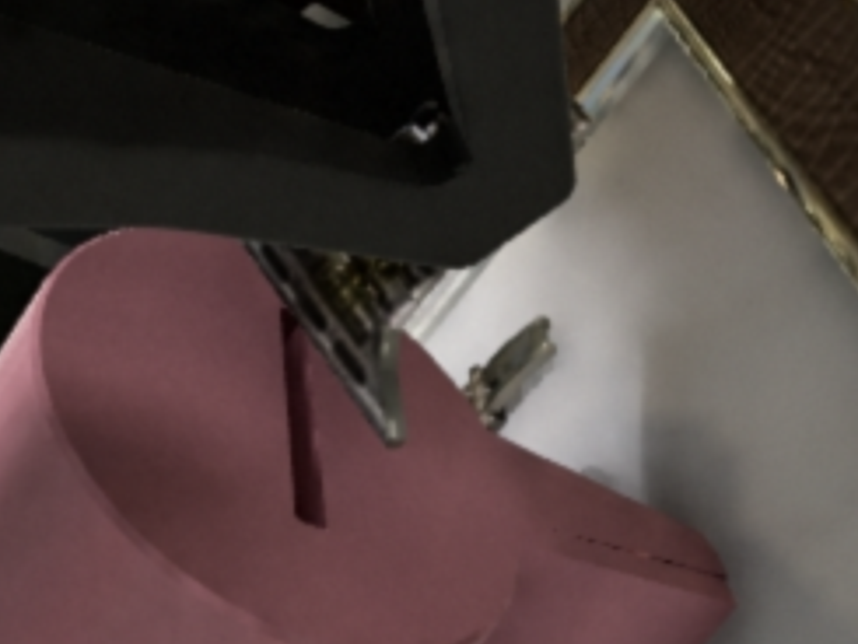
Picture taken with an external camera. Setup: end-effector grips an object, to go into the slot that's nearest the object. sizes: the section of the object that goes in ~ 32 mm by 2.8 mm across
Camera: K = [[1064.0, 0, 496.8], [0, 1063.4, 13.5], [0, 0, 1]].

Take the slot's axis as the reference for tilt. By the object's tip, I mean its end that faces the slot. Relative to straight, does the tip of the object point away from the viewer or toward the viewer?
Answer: toward
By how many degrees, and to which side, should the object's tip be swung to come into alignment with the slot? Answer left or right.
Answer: 4.8 degrees, right
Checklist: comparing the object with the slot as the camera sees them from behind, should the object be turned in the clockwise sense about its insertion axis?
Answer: Yes
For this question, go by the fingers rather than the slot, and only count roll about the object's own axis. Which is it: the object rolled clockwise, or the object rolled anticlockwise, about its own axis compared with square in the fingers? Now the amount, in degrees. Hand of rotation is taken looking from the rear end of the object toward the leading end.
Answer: 18.8 degrees anticlockwise
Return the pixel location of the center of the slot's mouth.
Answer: x=300, y=403
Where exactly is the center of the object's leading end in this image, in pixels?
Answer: x=307, y=331
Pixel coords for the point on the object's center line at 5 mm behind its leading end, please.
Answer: x=337, y=296
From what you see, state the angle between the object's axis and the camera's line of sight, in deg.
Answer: 68.3
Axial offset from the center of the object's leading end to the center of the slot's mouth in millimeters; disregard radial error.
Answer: 6.9 mm
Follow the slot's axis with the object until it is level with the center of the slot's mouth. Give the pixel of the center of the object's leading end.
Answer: x=273, y=380
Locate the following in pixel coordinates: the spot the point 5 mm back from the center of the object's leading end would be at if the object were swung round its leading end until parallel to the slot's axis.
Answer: x=332, y=295
